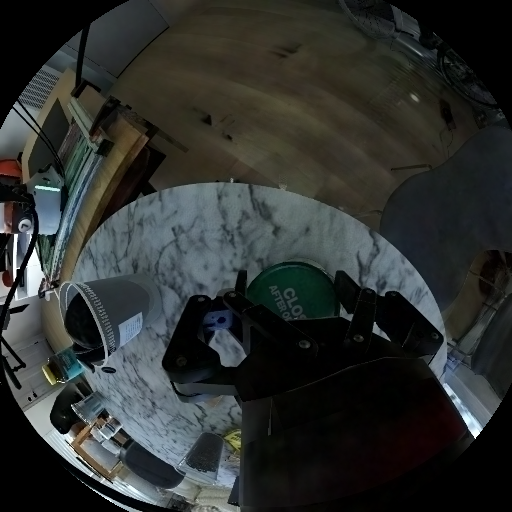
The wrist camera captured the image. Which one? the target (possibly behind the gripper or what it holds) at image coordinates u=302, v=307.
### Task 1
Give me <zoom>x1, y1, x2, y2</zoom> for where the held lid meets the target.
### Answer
<zoom>230, 220, 410, 400</zoom>
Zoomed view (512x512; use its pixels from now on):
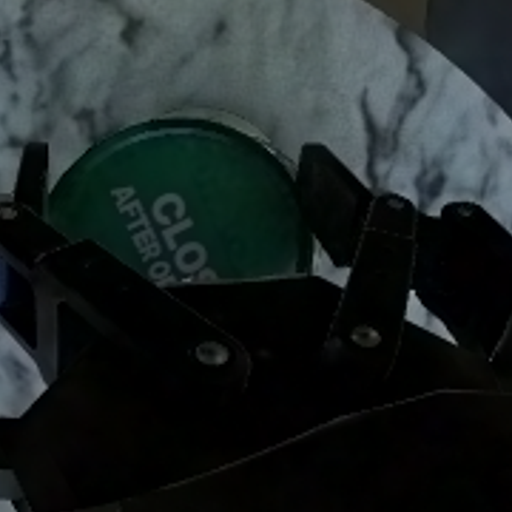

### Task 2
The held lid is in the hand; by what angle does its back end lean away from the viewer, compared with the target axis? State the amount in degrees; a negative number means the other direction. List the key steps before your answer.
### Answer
Leading end at [174, 260]
10 mm back along its center line: [180, 268]
If it were straight, that would be at [173, 274]
The difference has a component of 4.9 px toward the viewer
At about 3.11 px/mm, that's 4.9 / 3.11 = 1.6 mm
Its back end leans asin(1.6 / 10) = 9° that way, so its leading end points away from the viewer
Answer: -9

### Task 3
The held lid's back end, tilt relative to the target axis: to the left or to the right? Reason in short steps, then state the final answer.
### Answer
Leading end at [174, 260]
10 mm back along its center line: [180, 268]
If it were straight, that would be at [173, 274]
The difference has a component of 6.9 px to the right
At about 3.44 px/mm, that's 6.9 / 3.44 = 2.0 mm
Its back end leans asin(2.0 / 10) = 12° that way, so its leading end points to the left
Answer: Right

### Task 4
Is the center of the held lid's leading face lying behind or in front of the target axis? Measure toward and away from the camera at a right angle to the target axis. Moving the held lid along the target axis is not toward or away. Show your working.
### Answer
Leading end at [174, 260], target at [205, 248]
Gap along the axis ≈ 22.7 mm
Pushed straight on, it lands at [174, 235]
Its miss has a component of 15.4 px toward the viewer
Scale that way ≈ 2.67 px/mm
Offset = 15.4 / 2.67 = 5.8 mm
Answer: In front
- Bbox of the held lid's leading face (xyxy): [31, 118, 304, 389]
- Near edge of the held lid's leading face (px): [160, 118]
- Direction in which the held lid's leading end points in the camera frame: [-0.01, 0.06, 1.00]
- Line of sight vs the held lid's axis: 17°
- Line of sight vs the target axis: 22°
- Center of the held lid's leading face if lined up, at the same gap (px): [208, 275]
